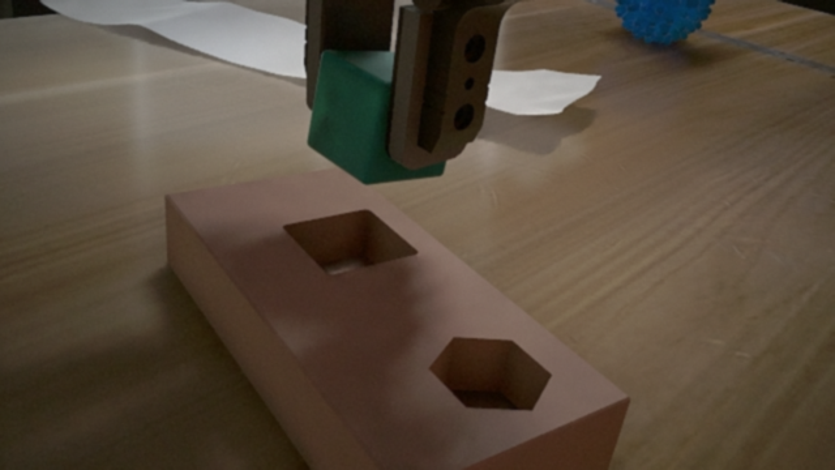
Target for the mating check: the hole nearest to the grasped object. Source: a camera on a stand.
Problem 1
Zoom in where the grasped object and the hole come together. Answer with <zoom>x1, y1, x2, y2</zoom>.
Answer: <zoom>210, 70, 540, 400</zoom>
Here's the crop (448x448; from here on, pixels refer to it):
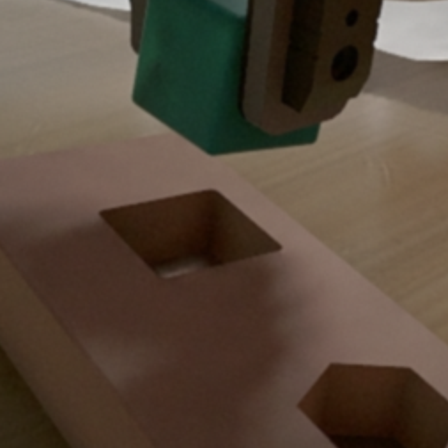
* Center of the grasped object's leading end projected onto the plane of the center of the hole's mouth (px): (212, 227)
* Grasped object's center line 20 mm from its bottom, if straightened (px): (233, 24)

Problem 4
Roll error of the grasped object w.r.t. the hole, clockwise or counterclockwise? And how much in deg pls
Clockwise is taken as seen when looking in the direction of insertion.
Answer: Counterclockwise, 6°
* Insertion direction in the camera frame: [-0.12, 0.87, 0.48]

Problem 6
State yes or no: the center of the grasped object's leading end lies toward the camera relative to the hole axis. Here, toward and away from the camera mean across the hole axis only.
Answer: No

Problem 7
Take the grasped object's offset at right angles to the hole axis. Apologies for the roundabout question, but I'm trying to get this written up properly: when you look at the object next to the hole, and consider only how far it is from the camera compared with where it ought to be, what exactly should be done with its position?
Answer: Move it closer to the camera
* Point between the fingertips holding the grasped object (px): (239, 51)

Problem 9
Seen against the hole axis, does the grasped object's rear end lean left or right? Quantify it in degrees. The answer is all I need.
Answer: Right, 6°

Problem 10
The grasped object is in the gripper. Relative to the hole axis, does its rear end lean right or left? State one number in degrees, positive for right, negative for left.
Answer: 6
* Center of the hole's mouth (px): (189, 230)
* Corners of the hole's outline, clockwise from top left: (95, 211), (214, 188), (285, 249), (160, 279)

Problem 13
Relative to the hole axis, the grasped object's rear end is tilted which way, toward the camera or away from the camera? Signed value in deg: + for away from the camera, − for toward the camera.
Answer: 4
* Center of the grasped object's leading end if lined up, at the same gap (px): (199, 126)
